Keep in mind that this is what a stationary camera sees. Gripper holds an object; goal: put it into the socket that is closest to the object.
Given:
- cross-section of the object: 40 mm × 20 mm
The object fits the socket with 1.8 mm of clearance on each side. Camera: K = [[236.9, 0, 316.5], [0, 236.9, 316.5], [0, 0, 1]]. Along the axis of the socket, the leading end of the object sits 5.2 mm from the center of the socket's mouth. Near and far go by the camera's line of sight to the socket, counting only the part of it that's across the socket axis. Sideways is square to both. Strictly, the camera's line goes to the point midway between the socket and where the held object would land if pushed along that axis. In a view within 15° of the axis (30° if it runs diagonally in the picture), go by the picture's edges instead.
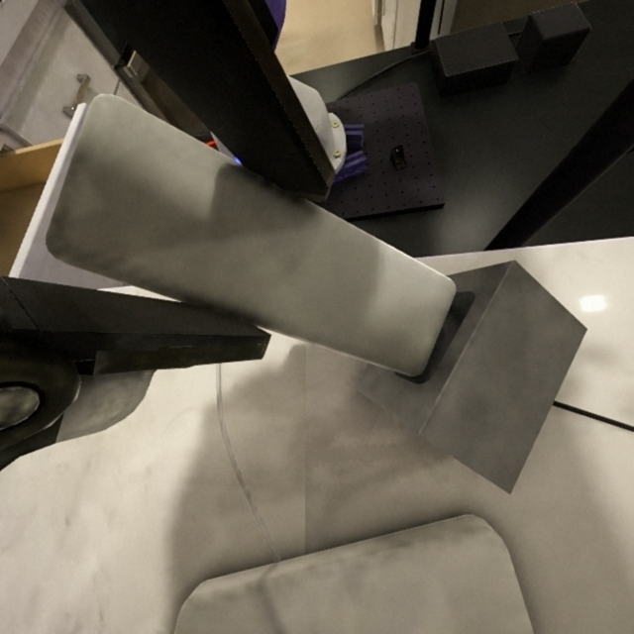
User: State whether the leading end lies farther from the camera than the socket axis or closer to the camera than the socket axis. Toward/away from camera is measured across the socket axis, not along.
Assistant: Closer
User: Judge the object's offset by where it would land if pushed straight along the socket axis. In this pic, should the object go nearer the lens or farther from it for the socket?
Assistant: Farther
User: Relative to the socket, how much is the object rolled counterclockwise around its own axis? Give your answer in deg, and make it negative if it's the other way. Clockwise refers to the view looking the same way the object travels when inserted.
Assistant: -6.4
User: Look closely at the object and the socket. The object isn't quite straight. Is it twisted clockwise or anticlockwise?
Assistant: clockwise
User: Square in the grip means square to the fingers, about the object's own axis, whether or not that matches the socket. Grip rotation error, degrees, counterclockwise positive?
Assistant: +1.9°
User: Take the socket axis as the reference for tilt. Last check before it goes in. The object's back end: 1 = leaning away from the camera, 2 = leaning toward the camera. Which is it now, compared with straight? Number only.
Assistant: 2
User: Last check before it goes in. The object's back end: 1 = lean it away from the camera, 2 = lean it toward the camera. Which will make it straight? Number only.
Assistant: 1
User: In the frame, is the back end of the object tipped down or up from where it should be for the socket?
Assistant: down
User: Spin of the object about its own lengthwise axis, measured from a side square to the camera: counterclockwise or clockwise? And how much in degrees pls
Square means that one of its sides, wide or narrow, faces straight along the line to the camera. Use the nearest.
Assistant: Counterclockwise, 6.1°
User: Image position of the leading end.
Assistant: [426, 328]
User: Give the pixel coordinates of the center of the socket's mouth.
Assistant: [431, 334]
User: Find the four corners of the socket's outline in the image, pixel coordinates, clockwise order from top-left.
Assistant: [436, 295], [480, 289], [425, 388], [390, 373]
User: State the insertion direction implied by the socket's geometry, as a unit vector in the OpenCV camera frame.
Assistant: [0.80, 0.56, 0.19]
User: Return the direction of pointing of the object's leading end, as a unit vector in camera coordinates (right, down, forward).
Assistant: [0.88, 0.33, 0.33]
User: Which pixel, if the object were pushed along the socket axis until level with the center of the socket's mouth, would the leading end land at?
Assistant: [434, 335]
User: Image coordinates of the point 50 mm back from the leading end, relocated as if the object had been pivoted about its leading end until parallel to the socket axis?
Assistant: [328, 252]
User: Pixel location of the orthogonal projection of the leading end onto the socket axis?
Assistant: [422, 328]
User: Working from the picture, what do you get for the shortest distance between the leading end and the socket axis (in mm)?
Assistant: 1.9 mm
